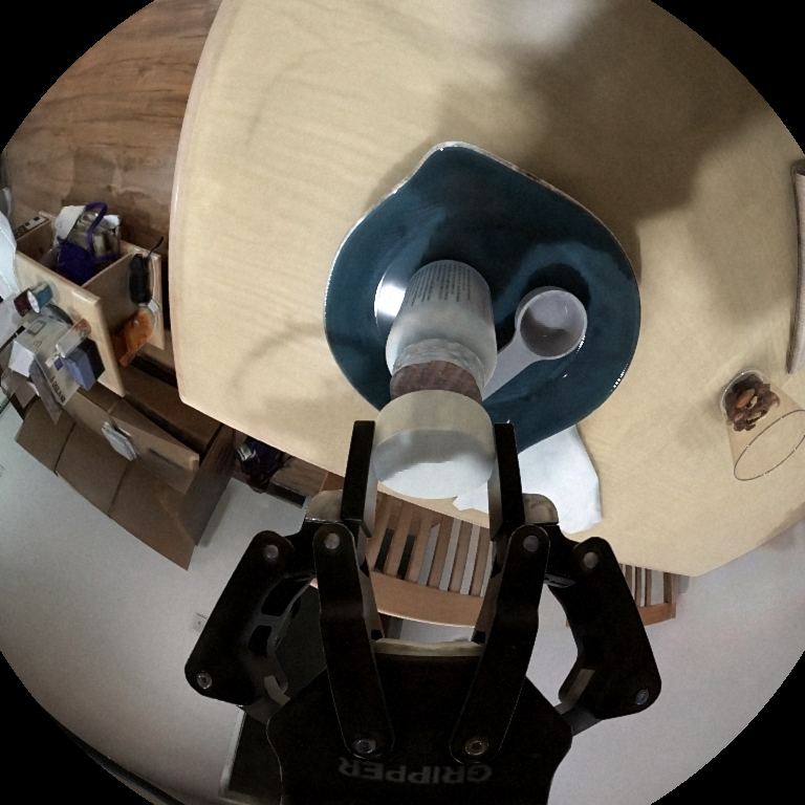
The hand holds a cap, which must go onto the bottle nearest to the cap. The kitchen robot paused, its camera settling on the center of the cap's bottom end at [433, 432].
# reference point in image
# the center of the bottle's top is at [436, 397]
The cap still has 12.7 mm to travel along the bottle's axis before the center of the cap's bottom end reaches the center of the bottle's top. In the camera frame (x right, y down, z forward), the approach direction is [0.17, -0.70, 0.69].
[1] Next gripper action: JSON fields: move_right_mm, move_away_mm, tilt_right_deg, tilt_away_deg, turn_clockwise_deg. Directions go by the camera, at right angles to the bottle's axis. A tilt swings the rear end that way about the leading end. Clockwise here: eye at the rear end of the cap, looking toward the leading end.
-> {"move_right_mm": -0.8, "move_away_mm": -5.8, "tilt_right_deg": -6, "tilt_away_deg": 1, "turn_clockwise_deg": 0}
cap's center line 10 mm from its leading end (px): [433, 453]
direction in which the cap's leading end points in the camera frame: [0.07, -0.70, 0.71]
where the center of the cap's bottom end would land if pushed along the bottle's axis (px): [436, 408]
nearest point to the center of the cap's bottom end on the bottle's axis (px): [432, 422]
